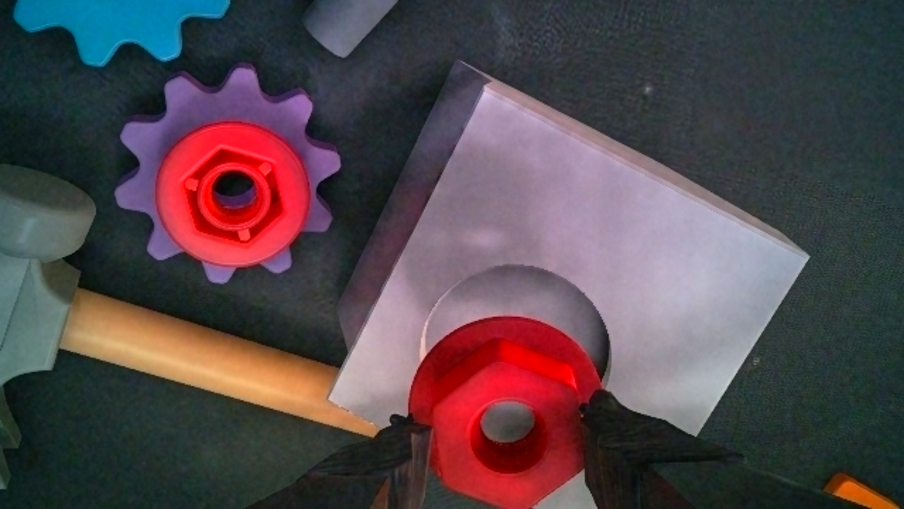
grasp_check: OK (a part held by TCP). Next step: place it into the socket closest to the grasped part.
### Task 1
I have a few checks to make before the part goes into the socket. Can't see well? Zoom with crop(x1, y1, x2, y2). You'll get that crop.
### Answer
crop(310, 69, 750, 509)
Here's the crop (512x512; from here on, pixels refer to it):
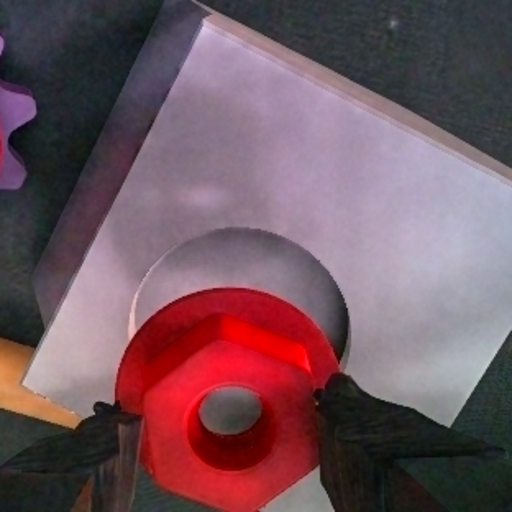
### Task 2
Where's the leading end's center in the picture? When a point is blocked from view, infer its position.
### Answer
x=228, y=394
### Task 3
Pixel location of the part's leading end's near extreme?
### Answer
x=243, y=286
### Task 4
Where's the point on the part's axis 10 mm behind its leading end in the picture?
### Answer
x=231, y=421
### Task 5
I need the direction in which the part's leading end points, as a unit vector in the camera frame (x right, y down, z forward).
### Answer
[0.02, -0.22, 0.98]
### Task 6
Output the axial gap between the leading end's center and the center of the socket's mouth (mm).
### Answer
26.1
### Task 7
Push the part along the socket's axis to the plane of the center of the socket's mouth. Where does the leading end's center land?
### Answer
x=236, y=338
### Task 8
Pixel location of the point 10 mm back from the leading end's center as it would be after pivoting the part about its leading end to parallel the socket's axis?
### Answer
x=224, y=420
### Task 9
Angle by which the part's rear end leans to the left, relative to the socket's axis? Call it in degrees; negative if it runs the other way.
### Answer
-5.6
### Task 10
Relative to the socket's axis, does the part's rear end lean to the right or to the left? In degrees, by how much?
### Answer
5.6° right
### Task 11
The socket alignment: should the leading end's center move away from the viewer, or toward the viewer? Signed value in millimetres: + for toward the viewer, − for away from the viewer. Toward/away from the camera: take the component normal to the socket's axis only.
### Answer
0.5
